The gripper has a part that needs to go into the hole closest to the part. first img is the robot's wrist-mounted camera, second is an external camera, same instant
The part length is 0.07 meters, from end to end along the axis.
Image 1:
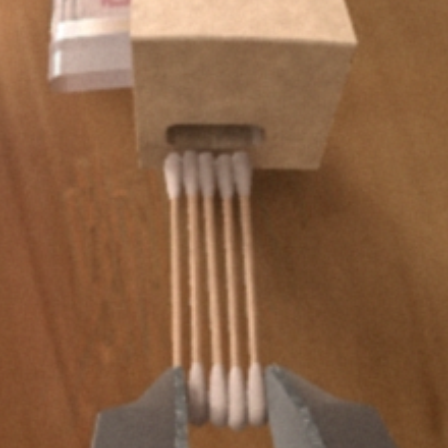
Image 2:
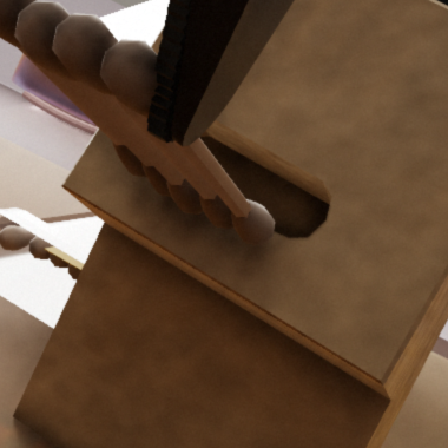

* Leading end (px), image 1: [208, 152]
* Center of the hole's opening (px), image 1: [215, 136]
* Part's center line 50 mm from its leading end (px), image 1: [216, 339]
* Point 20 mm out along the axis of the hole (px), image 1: [220, 203]
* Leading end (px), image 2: [202, 201]
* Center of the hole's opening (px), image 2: [236, 174]
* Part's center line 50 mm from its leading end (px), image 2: [99, 86]
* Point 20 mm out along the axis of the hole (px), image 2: [209, 132]
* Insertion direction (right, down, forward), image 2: [0.23, 0.32, 0.92]
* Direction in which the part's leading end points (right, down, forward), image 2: [0.24, 0.31, 0.92]
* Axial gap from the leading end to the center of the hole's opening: 1 mm
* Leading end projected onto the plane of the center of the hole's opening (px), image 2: [204, 202]
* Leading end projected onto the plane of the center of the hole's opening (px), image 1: [207, 149]
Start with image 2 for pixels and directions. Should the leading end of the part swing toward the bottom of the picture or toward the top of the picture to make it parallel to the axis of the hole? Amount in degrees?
Down, 1°
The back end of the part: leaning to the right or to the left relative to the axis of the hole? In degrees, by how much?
Left, 1°
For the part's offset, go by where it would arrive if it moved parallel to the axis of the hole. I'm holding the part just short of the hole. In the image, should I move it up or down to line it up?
up
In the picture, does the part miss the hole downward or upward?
It misses downward in the picture.
